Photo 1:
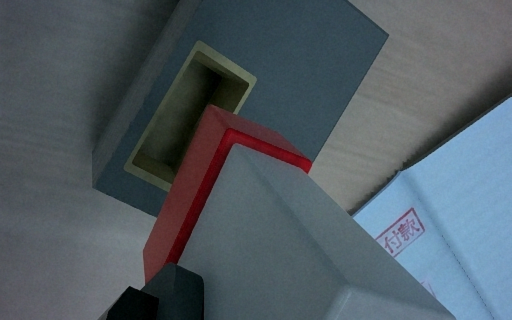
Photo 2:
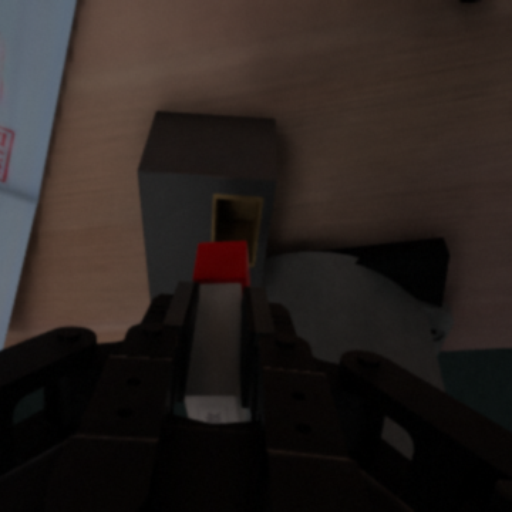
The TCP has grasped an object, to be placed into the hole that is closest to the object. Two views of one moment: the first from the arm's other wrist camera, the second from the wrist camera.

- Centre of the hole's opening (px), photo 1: (191, 122)
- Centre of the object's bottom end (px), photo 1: (210, 192)
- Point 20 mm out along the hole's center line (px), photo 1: (207, 134)
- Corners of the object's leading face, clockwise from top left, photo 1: (207, 102), (280, 132), (213, 271), (141, 252)
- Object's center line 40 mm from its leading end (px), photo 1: (256, 294)
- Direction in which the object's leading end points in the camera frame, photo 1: [-0.26, -0.32, 0.91]
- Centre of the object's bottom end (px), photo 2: (226, 279)
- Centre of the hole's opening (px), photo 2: (235, 232)
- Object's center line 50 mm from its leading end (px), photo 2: (219, 385)
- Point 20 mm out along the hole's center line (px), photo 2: (233, 264)
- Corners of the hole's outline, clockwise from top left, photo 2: (215, 198), (260, 201), (252, 263), (213, 260)
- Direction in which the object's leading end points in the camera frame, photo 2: [0.07, -0.63, 0.78]
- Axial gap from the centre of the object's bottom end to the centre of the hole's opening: 0.0384 m
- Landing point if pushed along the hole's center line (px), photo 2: (231, 215)
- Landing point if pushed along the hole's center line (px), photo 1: (180, 156)
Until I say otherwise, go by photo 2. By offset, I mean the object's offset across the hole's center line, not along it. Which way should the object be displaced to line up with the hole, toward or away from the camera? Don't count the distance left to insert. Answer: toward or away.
away
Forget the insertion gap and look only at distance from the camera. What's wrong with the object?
Too close to the camera.
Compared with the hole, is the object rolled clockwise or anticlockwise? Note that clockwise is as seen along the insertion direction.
Anticlockwise
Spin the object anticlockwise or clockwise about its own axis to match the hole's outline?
Clockwise
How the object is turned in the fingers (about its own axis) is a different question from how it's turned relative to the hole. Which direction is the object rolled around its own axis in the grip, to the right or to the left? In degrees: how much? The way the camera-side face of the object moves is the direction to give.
Left, 9.0 deg
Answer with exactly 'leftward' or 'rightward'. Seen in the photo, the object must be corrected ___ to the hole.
rightward
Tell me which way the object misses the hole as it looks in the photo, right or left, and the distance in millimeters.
Left, 2.2 millimeters
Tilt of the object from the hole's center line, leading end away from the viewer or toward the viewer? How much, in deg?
Away, 6.5 deg
